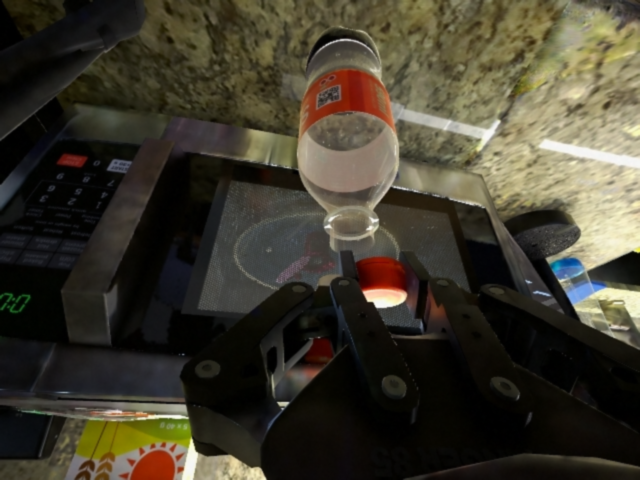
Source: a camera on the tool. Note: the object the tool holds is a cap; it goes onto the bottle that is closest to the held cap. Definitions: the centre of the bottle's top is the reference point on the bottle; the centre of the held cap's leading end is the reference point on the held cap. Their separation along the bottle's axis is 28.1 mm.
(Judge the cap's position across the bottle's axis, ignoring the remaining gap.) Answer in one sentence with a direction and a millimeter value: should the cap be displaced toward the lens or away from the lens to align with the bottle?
It should be displaced 5.0 mm toward the lens.

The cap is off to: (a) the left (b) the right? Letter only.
b

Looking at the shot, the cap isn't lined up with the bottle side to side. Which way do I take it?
Left

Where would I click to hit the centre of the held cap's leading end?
(376, 270)

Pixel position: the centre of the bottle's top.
(351, 225)

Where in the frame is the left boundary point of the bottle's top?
(323, 227)

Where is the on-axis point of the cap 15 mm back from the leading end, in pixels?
(378, 295)

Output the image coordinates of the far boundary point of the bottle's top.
(353, 240)

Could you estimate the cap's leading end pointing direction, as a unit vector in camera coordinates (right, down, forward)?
[0.03, -0.84, 0.54]

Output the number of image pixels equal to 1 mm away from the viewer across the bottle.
1.0

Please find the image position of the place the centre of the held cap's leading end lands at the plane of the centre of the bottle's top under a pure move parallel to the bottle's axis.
(372, 228)

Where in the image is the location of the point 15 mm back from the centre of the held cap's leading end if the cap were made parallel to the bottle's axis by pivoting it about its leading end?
(379, 295)

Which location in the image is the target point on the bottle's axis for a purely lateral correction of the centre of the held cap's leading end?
(353, 267)
